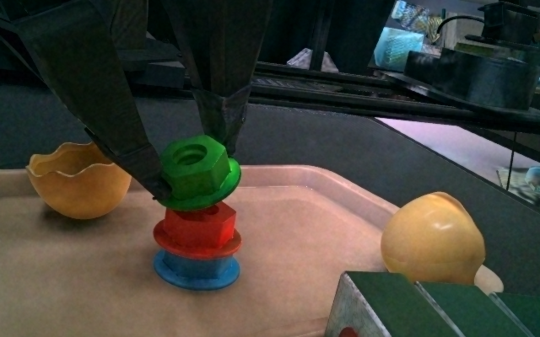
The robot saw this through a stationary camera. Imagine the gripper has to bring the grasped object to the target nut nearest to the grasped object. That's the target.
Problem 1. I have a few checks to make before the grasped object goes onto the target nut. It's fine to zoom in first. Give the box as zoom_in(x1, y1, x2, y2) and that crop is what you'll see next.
zoom_in(140, 120, 290, 270)
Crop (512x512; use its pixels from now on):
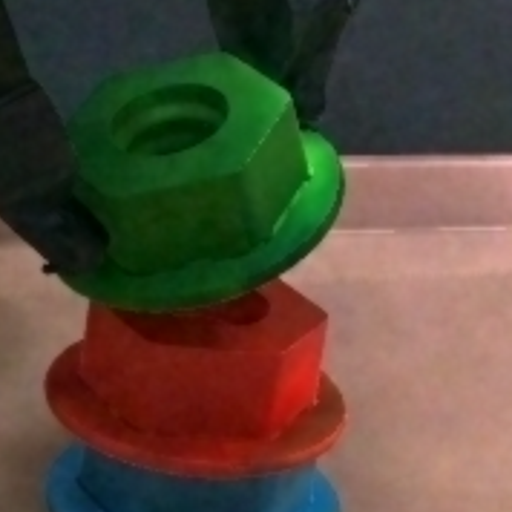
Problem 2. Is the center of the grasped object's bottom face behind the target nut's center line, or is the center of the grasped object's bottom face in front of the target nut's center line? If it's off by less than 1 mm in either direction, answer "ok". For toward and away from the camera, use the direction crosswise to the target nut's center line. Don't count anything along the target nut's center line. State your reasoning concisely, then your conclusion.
Leading end at (196, 212), target nut at (211, 299)
Gap along the axis ≈ 8.4 mm
Pushed straight on, it lands at (186, 280)
Its miss has a component of 15.5 px away from the viewer
Scale that way ≈ 3.54 px/mm
Offset = 15.5 / 3.54 = 4.4 mm
So: behind
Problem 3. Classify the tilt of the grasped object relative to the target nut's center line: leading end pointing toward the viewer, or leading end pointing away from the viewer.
away
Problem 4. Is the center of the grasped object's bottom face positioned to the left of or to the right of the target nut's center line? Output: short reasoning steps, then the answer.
Leading end at (196, 212), target nut at (211, 299)
Gap along the axis ≈ 8.4 mm
Pushed straight on, it lands at (186, 280)
Its miss has a component of 28.1 px to the left
Scale that way ≈ 8.91 px/mm
Offset = 28.1 / 8.91 = 3.2 mm
So: left
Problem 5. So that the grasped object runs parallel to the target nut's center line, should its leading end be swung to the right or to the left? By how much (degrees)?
19 deg left
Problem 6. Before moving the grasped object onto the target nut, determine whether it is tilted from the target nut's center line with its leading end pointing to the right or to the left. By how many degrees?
19 deg right
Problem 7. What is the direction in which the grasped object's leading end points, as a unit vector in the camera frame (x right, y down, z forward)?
[0.14, 0.79, 0.60]
